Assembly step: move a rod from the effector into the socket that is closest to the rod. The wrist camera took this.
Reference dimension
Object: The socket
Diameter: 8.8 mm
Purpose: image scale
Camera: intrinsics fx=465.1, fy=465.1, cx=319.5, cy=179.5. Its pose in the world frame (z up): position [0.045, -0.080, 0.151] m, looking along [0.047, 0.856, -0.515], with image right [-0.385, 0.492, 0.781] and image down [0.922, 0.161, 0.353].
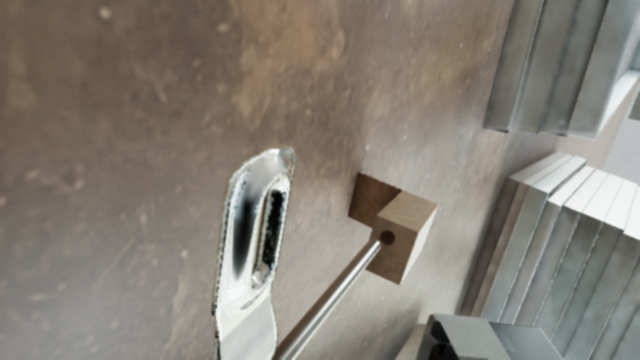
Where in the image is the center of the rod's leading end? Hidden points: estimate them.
[374, 244]

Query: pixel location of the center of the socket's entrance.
[387, 237]

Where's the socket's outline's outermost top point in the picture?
[387, 230]

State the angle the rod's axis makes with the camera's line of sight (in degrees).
29.5 degrees

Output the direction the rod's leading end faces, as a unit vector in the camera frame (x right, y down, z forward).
[0.41, -0.26, 0.87]

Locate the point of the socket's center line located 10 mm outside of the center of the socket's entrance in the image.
[382, 243]

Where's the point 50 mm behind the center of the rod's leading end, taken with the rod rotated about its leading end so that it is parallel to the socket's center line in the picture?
[339, 283]

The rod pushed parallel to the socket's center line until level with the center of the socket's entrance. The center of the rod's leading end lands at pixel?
[383, 234]

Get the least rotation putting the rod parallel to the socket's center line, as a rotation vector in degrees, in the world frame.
[1, 0, -2]

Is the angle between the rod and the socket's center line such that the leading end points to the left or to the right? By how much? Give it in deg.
right, 0.2 degrees

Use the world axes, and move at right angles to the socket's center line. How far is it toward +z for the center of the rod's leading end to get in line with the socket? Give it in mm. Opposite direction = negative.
+2.5

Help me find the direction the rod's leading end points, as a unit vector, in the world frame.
[-0.36, 0.91, -0.22]

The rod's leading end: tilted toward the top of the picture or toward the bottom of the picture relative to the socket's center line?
up

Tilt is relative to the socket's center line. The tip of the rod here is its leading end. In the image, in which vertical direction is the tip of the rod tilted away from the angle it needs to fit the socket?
Up
